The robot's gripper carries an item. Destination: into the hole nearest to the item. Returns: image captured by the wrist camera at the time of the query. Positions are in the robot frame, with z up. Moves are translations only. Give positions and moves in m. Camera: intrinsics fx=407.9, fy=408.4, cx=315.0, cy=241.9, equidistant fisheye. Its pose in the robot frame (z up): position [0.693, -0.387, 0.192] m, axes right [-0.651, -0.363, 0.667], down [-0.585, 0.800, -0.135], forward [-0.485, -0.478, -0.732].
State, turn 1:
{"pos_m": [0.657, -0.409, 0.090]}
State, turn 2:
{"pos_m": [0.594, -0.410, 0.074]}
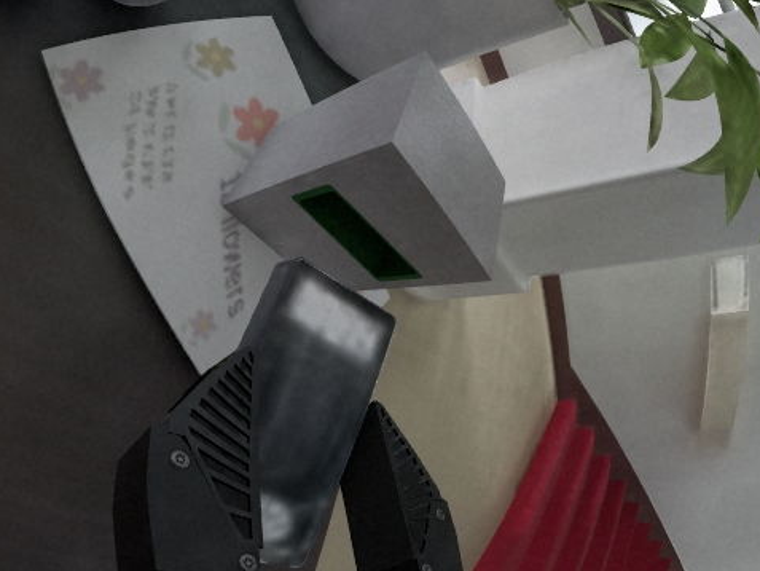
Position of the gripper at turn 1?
[0.657, -0.409, 0.090]

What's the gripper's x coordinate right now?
0.594
